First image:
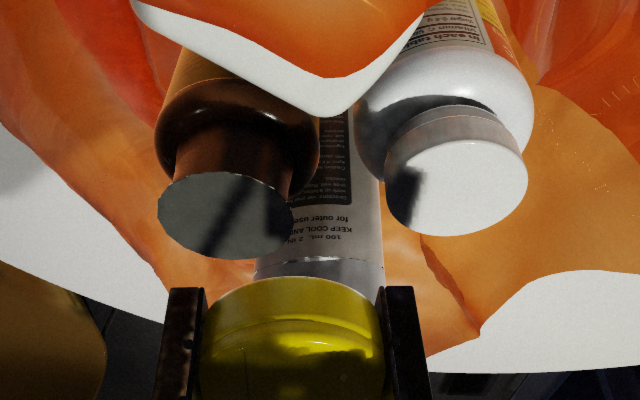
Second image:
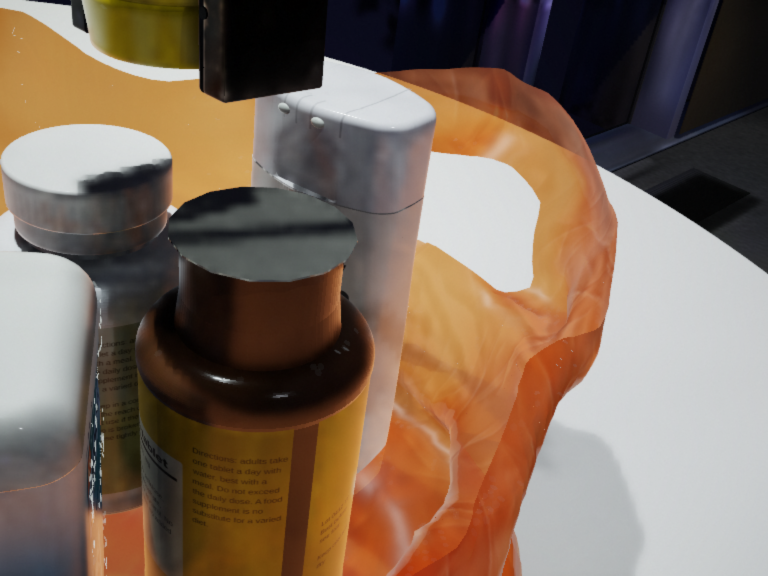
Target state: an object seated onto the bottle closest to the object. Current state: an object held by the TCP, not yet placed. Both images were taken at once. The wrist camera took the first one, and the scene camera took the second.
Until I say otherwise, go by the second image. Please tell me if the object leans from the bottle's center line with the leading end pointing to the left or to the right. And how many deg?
5 degrees right
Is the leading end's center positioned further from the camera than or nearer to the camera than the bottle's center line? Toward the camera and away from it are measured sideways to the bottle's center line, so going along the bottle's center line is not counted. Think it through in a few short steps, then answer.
The second image: leading end at (201, 32), bottle at (263, 229)
The first image: leading end at (292, 330), bottle at (226, 220)
Let g be the gap along the axis, d the offset away from the second image's camera, and s the offset to the right in the second image
s ≈ -12.9 mm
In the second image it looks 35.8 mm out along the axis: 0.87 g + 0.49 d + 0.02 s = 35.8
In the first image it looks 18.6 mm across the axis (right is positive): 0.9 d - 0.43 s = 18.6
Solving: g = 33.3 mm, d = 14.5 mm
Answer: Further
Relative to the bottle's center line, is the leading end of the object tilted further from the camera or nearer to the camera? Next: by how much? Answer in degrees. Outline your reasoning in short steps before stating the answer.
If it were straight, the object would be seen about 73° from end-on
It's seen about 73° from end-on
Its back end leans 73 - 73 = 0°
Answer: 0 degrees
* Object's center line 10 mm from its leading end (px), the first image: (292, 371)
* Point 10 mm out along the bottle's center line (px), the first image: (221, 250)
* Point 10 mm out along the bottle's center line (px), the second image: (266, 183)
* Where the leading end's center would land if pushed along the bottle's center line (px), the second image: (199, 192)
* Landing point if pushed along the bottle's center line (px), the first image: (297, 218)
